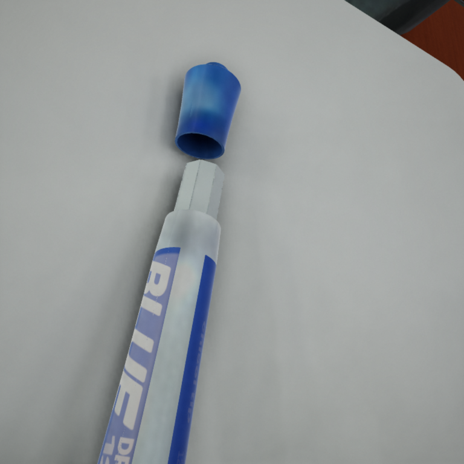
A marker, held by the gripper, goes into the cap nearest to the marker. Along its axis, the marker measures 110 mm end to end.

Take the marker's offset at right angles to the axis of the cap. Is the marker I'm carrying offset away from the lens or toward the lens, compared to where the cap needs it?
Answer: It's offset away from the lens.
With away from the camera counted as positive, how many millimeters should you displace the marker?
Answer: -1.5 mm
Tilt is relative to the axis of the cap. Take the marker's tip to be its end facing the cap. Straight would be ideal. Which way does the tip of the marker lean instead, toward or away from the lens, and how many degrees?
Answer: Away from the lens, 13°
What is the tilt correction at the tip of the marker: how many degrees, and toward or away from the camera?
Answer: 13° toward the camera
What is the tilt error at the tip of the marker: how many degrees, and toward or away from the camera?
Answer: 13° away from the camera
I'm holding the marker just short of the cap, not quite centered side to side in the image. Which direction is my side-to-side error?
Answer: Rightward.
